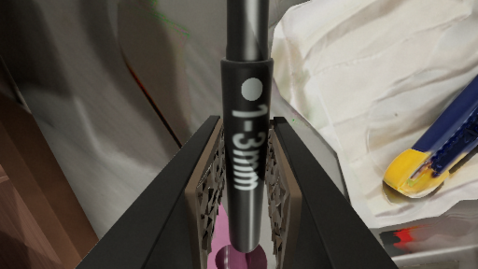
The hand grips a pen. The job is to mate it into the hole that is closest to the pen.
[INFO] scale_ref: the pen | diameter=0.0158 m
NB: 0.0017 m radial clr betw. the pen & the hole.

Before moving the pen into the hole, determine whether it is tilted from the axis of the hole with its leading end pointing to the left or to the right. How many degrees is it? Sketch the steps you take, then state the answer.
Leading end at [244, 239]
50 mm back along its center line: [245, 162]
If it were straight, that would be at [246, 147]
The difference has a component of 1.3 px to the left
At about 2.39 px/mm, that's 1.3 / 2.39 = 0.5 mm
Its tail end leans asin(0.5 / 50) = 1° that way, so its leading end points to the right
So: 1° right
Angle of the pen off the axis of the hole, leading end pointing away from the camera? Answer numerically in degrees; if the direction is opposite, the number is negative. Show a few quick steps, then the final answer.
If it were straight, the pen would be seen about 46° from end-on
It's seen about 32° from end-on
Its tail end leans 46 - 32 = 14° nearer to the camera, so its leading end points further from the camera
So: 14
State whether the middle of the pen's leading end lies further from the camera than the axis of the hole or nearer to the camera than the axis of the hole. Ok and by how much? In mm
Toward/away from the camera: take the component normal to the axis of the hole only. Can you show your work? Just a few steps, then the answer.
Leading end at [244, 239], hole at [233, 258]
Gap along the axis ≈ 12.6 mm
Pushed straight in, it lands at [244, 258]
Its miss has a component of 0.5 px further from the camera
Scale that way ≈ 1.65 px/mm
Offset = 0.5 / 1.65 = 0.3 mm
So: 0.3 mm further
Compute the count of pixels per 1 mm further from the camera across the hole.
1.7
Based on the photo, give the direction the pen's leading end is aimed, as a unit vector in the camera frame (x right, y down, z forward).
[0.00, 0.87, 0.50]
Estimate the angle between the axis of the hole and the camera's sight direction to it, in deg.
42
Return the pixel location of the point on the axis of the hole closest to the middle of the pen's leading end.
[233, 239]
